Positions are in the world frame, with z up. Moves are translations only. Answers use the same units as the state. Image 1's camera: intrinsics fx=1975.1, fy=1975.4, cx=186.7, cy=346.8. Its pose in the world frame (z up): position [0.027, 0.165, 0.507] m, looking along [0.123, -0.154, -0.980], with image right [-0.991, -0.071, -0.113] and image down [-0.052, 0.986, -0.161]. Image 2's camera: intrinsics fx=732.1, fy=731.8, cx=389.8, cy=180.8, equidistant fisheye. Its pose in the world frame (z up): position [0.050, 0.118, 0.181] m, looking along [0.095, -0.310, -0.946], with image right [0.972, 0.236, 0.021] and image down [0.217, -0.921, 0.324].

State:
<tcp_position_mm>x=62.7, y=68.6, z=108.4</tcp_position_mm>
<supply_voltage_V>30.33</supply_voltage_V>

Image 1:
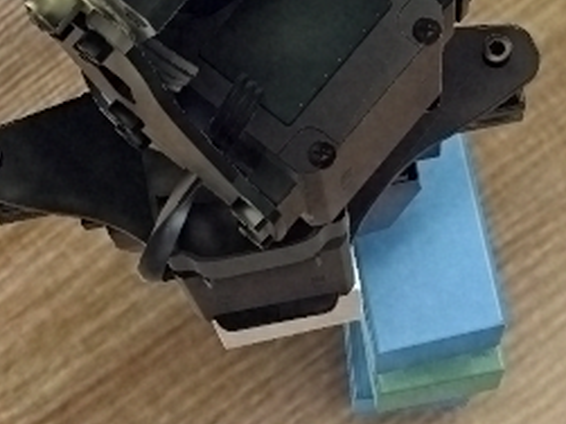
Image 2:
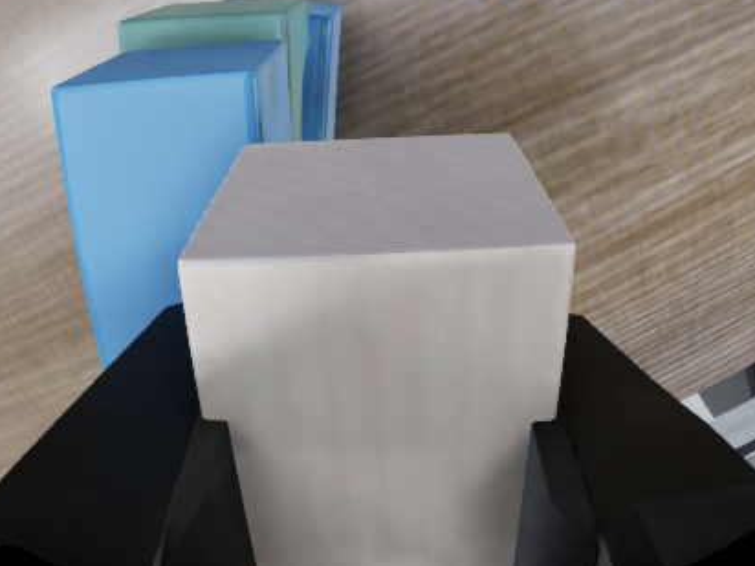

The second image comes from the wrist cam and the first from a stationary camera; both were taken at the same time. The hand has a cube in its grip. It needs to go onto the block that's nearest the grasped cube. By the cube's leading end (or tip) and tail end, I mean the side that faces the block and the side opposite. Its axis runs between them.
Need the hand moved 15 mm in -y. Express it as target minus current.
x=0.0, y=-15.0, z=0.0
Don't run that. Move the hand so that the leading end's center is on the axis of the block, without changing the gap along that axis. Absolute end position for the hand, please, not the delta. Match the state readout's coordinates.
x=33.3, y=64.9, z=108.4
